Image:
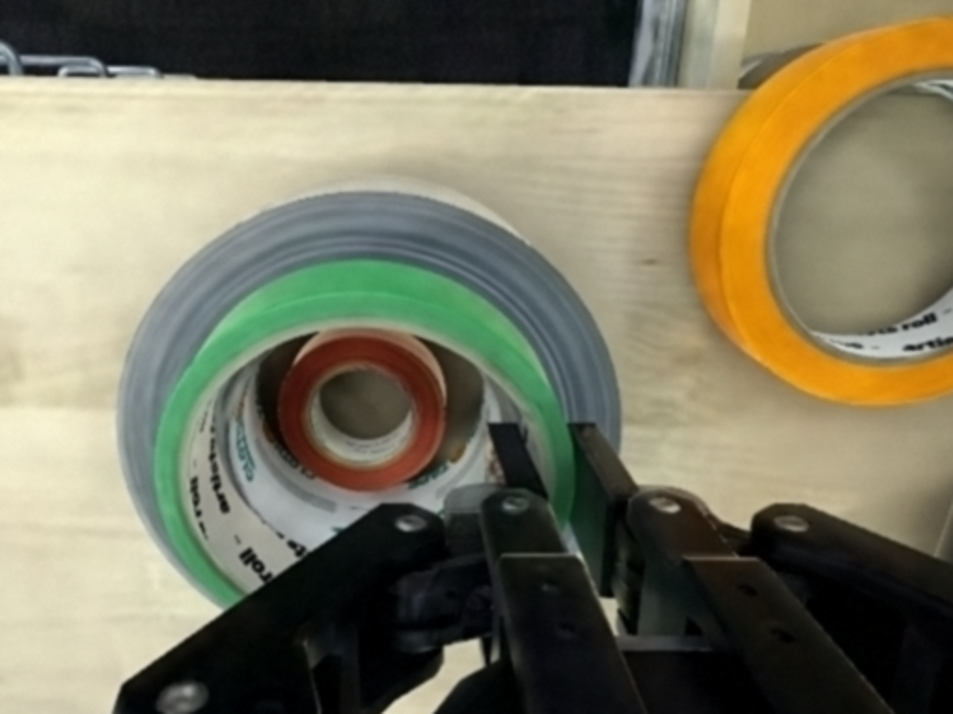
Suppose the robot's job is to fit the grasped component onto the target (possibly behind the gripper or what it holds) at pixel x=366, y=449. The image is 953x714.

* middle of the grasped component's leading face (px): (367, 435)
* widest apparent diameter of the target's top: 507 px
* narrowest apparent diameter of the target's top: 461 px
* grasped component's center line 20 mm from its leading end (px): (363, 479)
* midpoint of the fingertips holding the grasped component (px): (543, 462)
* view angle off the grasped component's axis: 29°
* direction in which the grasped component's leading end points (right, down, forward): [0.03, -0.39, 0.92]
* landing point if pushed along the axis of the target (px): (371, 408)
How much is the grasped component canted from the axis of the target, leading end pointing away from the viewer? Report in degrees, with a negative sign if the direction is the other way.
-4
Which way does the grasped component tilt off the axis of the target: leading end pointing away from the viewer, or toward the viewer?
toward
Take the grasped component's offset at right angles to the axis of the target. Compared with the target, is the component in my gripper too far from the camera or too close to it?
It's too close to the camera.
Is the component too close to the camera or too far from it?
Too close
